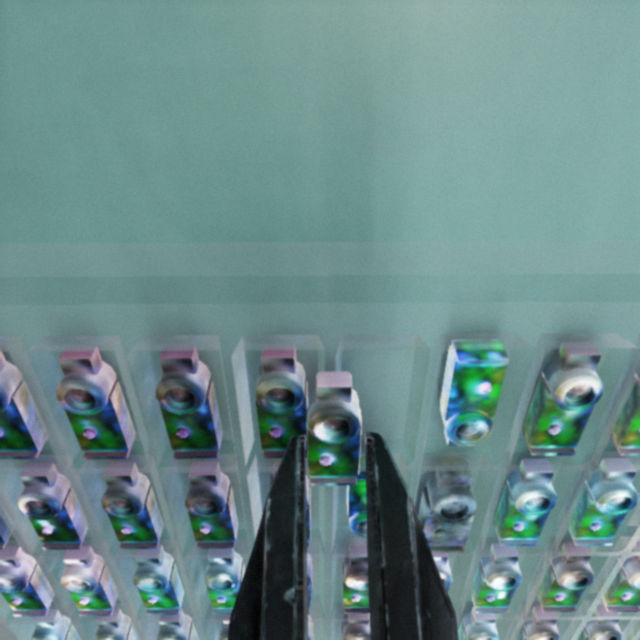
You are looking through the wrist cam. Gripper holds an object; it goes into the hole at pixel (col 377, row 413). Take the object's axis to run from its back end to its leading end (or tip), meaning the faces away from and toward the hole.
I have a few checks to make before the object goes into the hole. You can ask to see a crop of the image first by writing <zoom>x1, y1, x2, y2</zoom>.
<zoom>150, 230, 510, 590</zoom>
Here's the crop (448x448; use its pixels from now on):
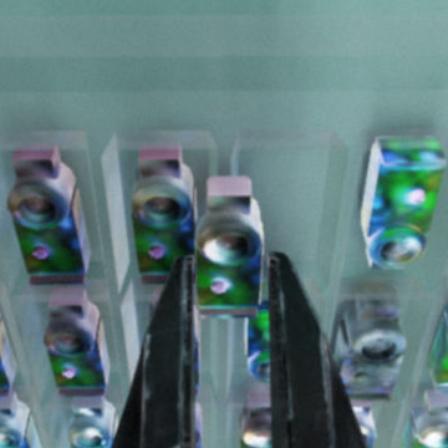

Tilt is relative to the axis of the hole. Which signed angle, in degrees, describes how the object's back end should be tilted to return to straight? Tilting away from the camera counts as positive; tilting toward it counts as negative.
-2°

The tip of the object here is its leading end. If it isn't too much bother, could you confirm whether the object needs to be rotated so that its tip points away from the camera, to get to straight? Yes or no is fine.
Yes
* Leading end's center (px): [228, 234]
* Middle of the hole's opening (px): [283, 227]
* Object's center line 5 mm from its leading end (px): [228, 254]
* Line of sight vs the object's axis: 49 degrees
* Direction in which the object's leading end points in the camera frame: [-0.01, -0.62, 0.79]
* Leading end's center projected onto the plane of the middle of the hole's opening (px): [228, 228]
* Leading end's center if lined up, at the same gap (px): [284, 233]
